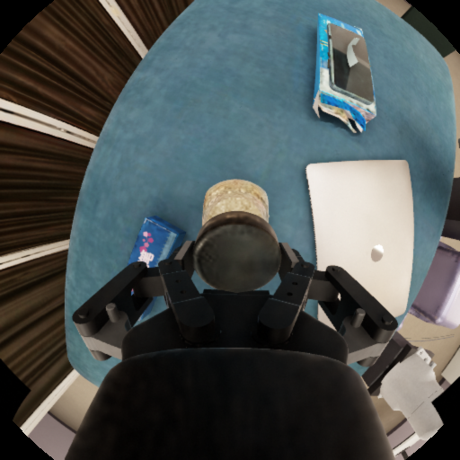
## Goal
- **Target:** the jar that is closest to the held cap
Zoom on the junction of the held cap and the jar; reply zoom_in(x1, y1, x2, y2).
zoom_in(150, 150, 300, 300)
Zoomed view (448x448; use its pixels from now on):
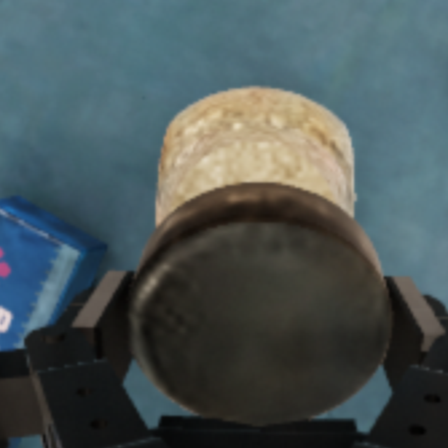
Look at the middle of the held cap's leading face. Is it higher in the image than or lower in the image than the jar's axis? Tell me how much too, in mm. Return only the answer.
Lower, 13.9 mm
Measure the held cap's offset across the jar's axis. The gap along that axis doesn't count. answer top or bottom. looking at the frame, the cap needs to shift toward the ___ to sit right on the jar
top
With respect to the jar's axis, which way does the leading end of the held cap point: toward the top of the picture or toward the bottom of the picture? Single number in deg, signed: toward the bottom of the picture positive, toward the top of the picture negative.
-22.7
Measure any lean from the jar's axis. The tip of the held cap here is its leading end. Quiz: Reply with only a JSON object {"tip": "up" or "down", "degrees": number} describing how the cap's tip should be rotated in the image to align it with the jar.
{"tip": "down", "degrees": 22.7}
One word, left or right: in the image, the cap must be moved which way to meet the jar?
left
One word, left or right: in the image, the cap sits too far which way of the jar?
right
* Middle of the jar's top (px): (253, 227)
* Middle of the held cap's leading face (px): (259, 293)
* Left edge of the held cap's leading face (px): (138, 291)
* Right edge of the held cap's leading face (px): (380, 293)
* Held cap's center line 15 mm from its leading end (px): (258, 328)
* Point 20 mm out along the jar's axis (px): (252, 235)
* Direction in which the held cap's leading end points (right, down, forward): [0.04, -0.50, 0.86]
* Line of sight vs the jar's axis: 6.5°
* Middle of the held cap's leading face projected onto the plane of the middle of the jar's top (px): (260, 271)
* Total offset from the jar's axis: 14.1 mm
